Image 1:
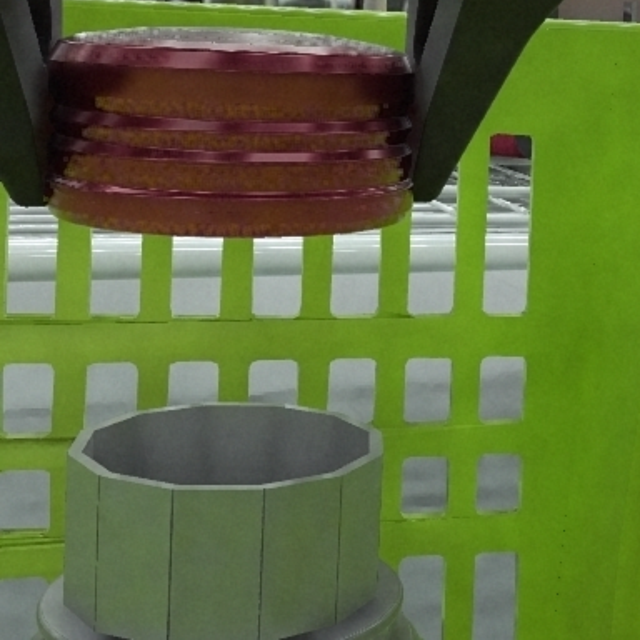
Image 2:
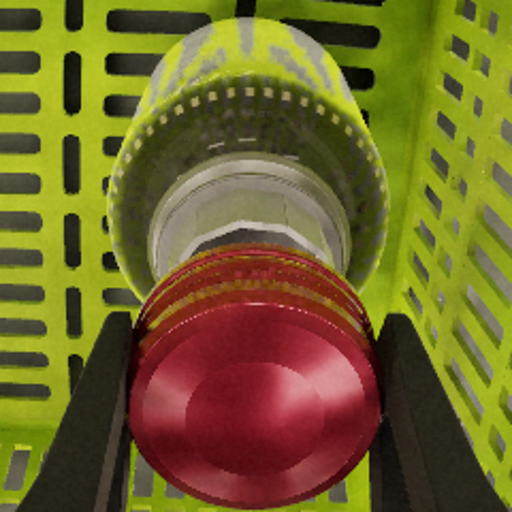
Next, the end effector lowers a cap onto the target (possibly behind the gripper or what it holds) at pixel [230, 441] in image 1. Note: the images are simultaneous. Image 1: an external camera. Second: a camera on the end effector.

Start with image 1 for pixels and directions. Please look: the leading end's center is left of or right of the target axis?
Left
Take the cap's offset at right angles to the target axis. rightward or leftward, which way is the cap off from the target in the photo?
leftward
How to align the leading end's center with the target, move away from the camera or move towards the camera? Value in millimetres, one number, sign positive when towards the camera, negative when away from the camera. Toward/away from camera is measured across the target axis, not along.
+4.5
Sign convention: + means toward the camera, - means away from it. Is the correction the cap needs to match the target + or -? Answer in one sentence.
The correction is +.
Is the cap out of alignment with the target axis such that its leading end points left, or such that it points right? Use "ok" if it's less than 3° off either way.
ok
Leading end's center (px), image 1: (232, 214)
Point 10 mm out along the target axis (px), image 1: (233, 350)
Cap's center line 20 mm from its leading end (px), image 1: (238, 32)
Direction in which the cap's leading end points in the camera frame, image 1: [-0.06, 0.99, 0.10]
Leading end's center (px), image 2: (252, 348)
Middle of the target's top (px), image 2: (251, 302)
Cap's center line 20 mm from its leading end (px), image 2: (255, 421)
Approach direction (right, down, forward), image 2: [-0.11, -0.53, 0.84]
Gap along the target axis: 24.2 mm
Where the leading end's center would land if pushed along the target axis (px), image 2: (249, 280)
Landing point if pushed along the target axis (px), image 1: (225, 429)
